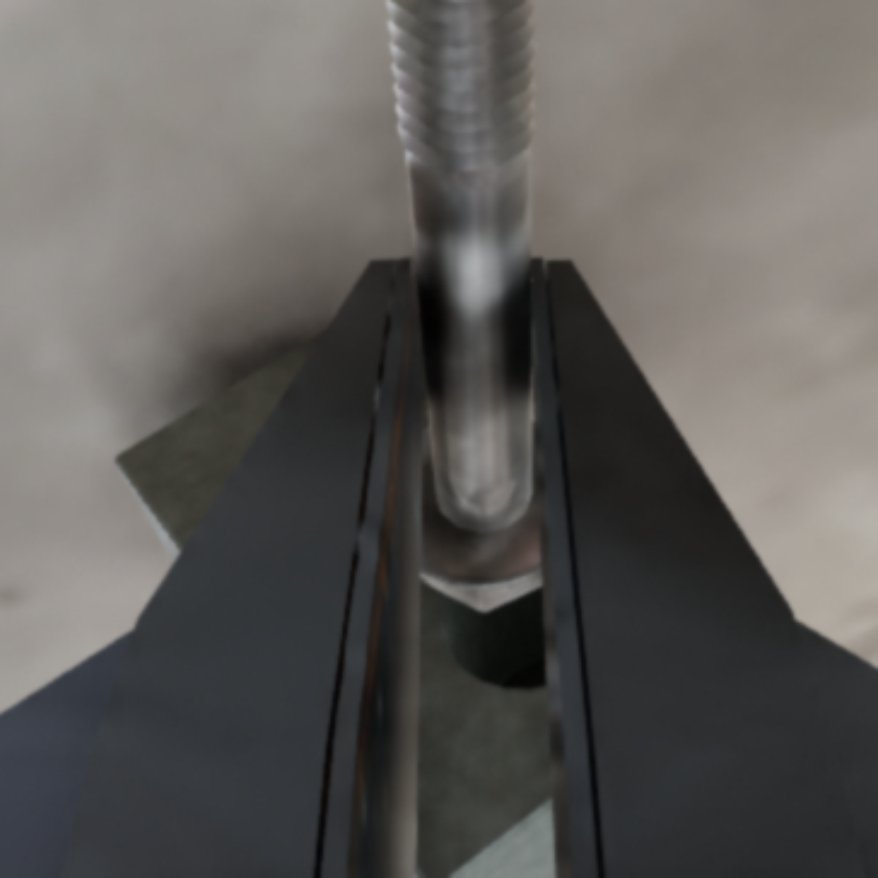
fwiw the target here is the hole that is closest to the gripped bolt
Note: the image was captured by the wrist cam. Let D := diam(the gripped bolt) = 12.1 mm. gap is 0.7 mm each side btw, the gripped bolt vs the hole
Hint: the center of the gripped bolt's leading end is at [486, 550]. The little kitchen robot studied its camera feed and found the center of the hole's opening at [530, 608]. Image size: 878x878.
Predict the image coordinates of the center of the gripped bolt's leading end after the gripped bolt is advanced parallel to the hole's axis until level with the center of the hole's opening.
[536, 713]
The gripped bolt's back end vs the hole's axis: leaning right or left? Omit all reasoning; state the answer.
right
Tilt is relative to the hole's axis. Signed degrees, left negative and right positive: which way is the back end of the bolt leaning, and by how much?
+9°
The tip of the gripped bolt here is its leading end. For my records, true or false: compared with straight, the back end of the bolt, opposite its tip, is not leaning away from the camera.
True
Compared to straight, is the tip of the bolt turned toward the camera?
No
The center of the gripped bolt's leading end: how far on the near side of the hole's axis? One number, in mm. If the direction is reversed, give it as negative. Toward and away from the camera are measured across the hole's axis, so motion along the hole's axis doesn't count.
8.5
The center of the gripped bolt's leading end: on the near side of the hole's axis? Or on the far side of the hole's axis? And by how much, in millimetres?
near side, 8.5 mm
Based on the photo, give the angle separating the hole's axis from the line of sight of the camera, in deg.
36 degrees
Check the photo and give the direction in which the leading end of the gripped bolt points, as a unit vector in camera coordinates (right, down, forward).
[0.01, 0.67, 0.75]
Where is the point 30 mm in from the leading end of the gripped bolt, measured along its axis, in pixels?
[476, 140]
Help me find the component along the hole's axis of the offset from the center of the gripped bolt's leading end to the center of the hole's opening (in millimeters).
18.3 mm
